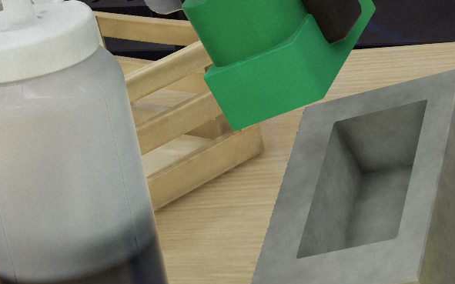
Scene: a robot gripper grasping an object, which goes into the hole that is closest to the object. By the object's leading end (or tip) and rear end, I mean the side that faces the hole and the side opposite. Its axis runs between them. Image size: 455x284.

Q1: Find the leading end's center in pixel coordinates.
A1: [307, 67]
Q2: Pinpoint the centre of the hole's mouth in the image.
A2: [363, 176]
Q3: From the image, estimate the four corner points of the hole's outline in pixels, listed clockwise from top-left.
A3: [334, 121], [427, 98], [396, 238], [295, 259]
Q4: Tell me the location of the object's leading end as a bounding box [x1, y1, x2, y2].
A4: [232, 7, 376, 132]
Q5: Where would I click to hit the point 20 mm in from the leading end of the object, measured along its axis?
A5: [276, 11]
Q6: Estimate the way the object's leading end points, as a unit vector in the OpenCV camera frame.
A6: [0.47, 0.82, 0.32]
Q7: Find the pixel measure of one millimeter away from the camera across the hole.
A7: 1.8
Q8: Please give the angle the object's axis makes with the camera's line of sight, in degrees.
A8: 74°
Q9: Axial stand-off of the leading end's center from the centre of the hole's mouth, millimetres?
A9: 34.5 mm
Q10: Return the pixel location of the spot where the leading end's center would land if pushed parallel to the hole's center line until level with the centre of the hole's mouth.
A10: [353, 152]
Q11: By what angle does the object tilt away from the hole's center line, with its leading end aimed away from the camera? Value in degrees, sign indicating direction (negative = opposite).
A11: -13
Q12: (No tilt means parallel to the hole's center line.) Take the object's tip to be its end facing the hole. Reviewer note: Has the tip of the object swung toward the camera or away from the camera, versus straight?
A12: The tip has swung 13° toward the camera.
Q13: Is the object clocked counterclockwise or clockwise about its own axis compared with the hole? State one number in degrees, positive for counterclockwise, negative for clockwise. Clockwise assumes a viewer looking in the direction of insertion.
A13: 0
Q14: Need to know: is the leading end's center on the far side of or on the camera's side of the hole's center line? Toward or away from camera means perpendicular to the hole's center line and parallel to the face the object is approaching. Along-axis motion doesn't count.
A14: far side
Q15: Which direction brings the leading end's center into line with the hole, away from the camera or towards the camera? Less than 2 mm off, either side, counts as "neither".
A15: towards
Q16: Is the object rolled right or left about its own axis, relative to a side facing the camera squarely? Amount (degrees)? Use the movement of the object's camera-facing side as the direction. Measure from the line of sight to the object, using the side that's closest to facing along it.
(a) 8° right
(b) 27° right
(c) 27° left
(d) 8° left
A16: c
